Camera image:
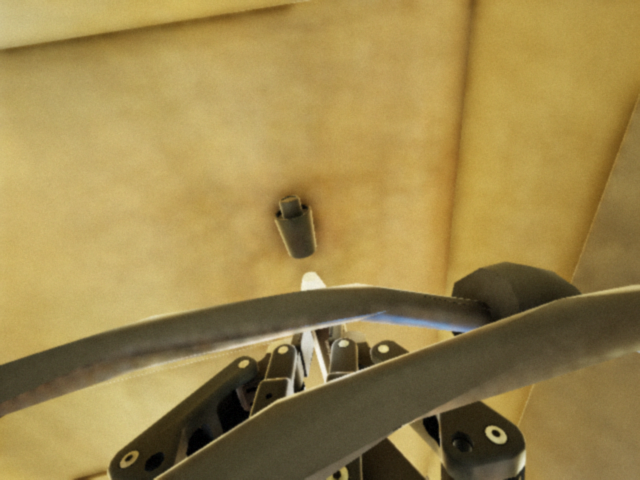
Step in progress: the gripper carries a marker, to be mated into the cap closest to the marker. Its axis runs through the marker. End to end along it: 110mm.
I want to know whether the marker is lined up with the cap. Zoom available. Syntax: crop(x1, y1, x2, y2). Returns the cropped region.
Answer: crop(260, 200, 360, 300)
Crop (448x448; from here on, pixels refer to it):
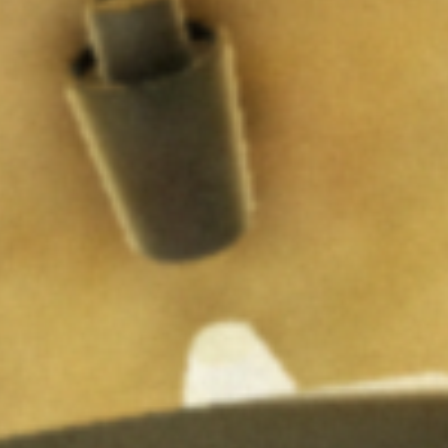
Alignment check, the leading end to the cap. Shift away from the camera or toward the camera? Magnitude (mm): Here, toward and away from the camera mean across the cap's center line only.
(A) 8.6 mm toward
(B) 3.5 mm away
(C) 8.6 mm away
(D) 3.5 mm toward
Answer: C
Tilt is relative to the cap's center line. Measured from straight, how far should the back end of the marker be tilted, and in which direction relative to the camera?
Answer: 5°, toward the camera
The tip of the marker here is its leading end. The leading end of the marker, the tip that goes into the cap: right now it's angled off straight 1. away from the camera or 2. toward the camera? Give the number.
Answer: 2
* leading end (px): (223, 344)
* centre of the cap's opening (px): (191, 226)
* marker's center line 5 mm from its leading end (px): (231, 374)
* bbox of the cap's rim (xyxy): [132, 194, 250, 261]
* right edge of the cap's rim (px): (250, 210)
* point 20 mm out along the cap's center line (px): (226, 355)
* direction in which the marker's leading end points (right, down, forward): [-0.17, -0.82, -0.55]
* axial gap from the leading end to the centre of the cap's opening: 12.0 mm
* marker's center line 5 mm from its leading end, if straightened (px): (232, 376)
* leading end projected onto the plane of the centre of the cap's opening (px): (201, 262)
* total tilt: 5°
